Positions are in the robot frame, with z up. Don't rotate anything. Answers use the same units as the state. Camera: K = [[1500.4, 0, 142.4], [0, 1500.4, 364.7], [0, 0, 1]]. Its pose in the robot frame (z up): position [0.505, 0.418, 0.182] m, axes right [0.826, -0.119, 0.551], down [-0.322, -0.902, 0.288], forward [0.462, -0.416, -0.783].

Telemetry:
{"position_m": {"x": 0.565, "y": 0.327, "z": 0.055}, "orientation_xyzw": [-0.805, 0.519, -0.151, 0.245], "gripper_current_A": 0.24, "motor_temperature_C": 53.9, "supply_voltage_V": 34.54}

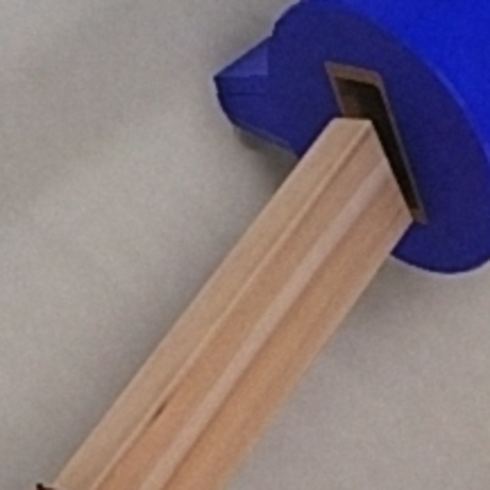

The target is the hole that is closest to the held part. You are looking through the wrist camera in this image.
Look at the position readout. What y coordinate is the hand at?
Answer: 0.327 m

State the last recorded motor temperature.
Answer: 53.9 C

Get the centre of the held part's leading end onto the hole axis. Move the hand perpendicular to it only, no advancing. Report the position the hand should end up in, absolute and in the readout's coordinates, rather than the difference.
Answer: {"x": 0.565, "y": 0.328, "z": 0.052}
